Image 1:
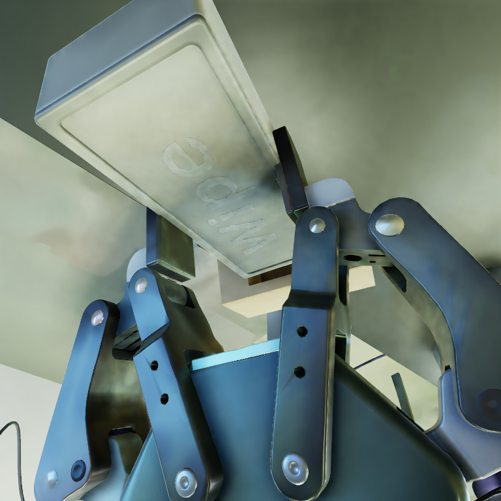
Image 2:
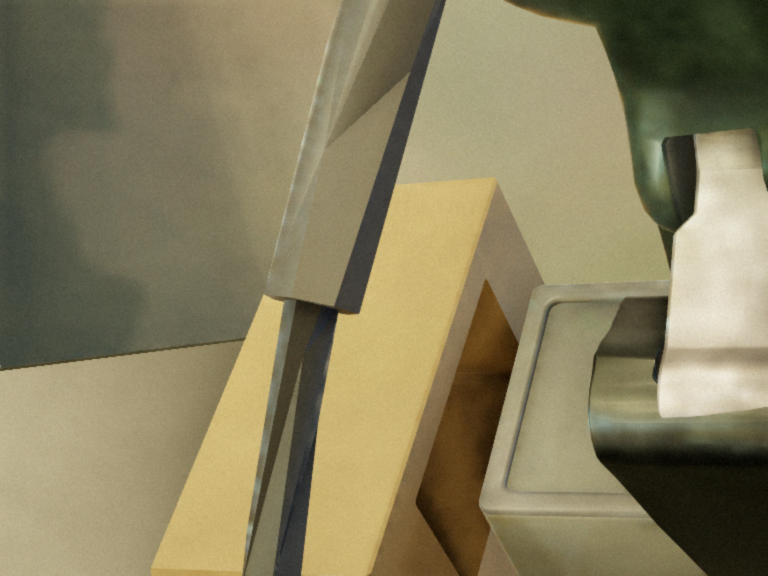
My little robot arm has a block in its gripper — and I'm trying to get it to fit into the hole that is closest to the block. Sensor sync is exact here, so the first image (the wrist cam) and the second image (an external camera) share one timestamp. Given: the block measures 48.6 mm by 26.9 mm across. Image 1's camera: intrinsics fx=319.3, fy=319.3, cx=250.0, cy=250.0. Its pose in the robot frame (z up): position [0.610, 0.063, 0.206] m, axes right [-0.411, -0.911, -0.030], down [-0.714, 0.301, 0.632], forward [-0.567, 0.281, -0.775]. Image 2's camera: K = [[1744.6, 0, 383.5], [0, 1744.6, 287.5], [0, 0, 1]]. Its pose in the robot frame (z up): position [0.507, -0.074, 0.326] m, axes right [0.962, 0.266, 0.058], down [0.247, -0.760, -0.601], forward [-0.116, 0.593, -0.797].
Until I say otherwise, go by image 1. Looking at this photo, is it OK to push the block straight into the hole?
Yes. It's lined up and straight, so push it straight in.
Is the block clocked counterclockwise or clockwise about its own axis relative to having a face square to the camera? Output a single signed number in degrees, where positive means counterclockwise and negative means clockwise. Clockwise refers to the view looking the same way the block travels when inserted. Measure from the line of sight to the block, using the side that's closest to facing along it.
-22.9
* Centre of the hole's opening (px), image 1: (284, 252)
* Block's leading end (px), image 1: (279, 245)
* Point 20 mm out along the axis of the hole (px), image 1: (273, 238)
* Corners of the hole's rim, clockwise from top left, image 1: (242, 243), (319, 218), (332, 262), (248, 286)
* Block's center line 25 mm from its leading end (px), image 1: (263, 225)
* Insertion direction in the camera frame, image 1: [0.38, 0.37, 0.85]
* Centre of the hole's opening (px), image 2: (478, 433)
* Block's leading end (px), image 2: (528, 435)
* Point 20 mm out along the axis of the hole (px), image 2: (582, 433)
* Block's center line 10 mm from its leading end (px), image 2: (581, 435)
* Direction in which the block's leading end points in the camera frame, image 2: [-0.90, 0.04, 0.43]
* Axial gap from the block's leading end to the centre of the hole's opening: 9.4 mm
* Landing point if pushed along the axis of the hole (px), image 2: (479, 435)
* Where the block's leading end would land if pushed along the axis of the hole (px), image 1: (284, 251)
